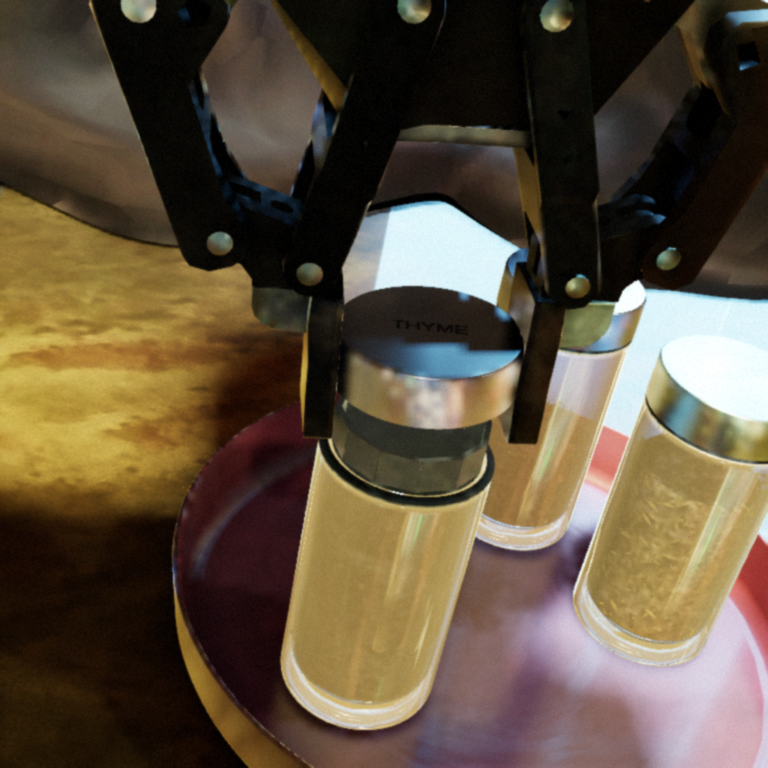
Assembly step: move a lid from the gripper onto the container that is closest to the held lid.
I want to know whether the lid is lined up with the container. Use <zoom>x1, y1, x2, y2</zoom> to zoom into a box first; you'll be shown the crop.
<zoom>300, 210, 570, 480</zoom>
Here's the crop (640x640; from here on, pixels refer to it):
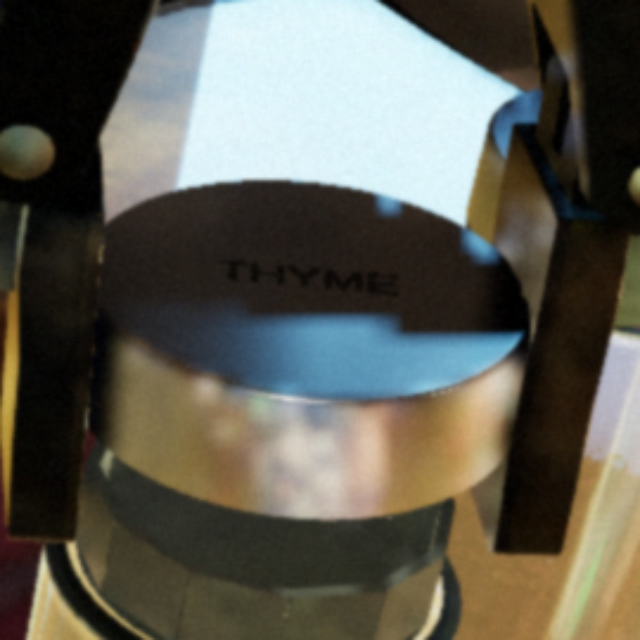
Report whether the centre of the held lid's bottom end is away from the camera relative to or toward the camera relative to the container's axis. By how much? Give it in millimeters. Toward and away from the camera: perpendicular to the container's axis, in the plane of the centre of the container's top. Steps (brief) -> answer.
Leading end at (293, 394), container at (272, 482)
Gap along the axis ≈ 11.6 mm
Pushed straight on, it lands at (271, 491)
Its miss has a component of 8.7 px toward the camera
Scale that way ≈ 5.55 px/mm
Offset = 8.7 / 5.55 = 1.6 mm
Final answer: toward, 1.6 mm
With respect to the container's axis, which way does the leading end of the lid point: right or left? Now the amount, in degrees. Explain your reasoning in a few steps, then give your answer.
Leading end at (293, 394)
10 mm back along its center line: (304, 304)
If it were straight, that would be at (314, 306)
The difference has a component of 9.8 px left
At about 10.54 px/mm, that's 9.8 / 10.54 = 0.9 mm
Its top leans asin(0.9 / 10) = 5° that way, so its leading end points right
Final answer: right, 5 degrees
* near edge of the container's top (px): (247, 590)
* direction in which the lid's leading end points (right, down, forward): [-0.08, 0.85, 0.53]
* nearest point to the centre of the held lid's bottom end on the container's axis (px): (294, 385)
